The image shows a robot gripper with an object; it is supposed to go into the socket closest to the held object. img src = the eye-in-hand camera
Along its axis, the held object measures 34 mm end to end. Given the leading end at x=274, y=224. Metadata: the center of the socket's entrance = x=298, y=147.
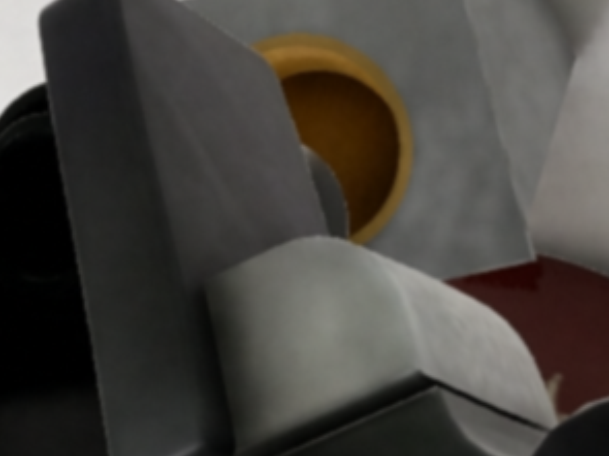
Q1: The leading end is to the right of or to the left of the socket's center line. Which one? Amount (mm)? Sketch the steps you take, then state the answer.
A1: Leading end at x=274, y=224, socket at x=298, y=147
Gap along the axis ≈ 16.8 mm
Pushed straight in, it lands at x=296, y=226
Its miss has a component of 2.9 px to the left
Scale that way ≈ 9.16 px/mm
Offset = 2.9 / 9.16 = 0.3 mm
Answer: 0.3 mm left
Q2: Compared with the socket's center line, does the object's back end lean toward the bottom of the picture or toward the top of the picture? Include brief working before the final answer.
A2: Leading end at x=274, y=224
30 mm back along its center line: x=69, y=206
If it were straight, that would be at x=214, y=219
The difference has a component of 15.2 px toward the top of the picture
At about 13.38 px/mm, that's 15.2 / 13.38 = 1.1 mm
Its back end leans asin(1.1 / 30) = 2° that way, so its leading end points toward the bottom of the picture
Answer: up
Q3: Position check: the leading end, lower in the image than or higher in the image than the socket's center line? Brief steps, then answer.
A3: Leading end at x=274, y=224, socket at x=298, y=147
Gap along the axis ≈ 16.8 mm
Pushed straight in, it lands at x=296, y=226
Its miss has a component of 79.1 px toward the bottom of the picture
Scale that way ≈ 9.13 px/mm
Offset = 79.1 / 9.13 = 8.7 mm
Answer: lower
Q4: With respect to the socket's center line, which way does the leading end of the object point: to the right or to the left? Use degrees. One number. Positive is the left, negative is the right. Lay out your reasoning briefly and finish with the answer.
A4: Leading end at x=274, y=224
30 mm back along its center line: x=69, y=206
If it were straight, that would be at x=214, y=219
The difference has a component of 153.1 px to the left
At about 12.95 px/mm, that's 153.1 / 12.95 = 11.8 mm
Its back end leans asin(11.8 / 30) = 23° that way, so its leading end points to the right
Answer: -23
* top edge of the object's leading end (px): x=275, y=137
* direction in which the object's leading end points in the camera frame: [0.62, 0.09, 0.78]
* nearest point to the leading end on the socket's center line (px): x=276, y=135
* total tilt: 23°
